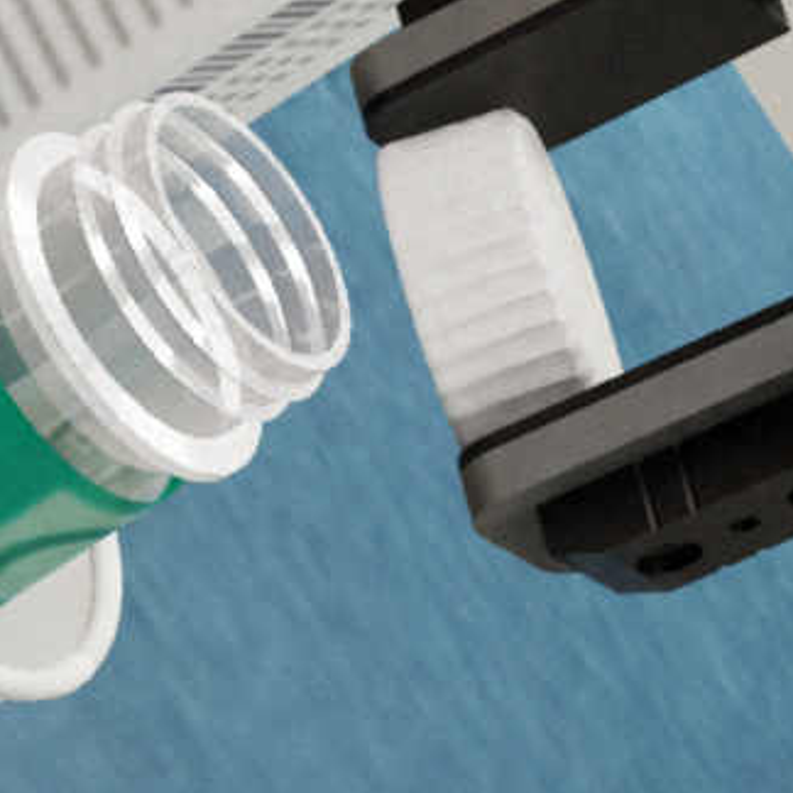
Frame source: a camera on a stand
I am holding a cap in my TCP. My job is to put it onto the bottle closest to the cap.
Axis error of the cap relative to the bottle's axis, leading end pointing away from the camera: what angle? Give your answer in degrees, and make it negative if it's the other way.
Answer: -16.0
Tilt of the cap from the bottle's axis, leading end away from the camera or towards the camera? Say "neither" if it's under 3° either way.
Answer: towards
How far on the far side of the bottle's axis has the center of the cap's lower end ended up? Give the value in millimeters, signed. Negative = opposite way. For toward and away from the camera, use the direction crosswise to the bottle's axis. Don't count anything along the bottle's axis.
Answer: +3.6
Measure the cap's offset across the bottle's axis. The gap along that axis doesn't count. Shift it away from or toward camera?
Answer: Toward
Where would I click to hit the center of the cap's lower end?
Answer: [440, 332]
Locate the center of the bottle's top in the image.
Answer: [250, 229]
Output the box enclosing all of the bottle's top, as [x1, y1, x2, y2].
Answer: [146, 92, 349, 368]
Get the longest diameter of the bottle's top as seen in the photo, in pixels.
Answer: 320 px
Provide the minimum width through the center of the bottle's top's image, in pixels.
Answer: 129 px
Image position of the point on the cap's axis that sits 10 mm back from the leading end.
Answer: [540, 299]
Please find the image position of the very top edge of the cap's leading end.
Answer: [378, 147]
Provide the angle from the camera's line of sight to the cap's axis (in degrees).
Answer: 83.4°
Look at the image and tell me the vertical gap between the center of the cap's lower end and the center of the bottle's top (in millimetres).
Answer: 9.4 mm
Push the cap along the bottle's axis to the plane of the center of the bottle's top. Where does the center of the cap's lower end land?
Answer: [363, 380]
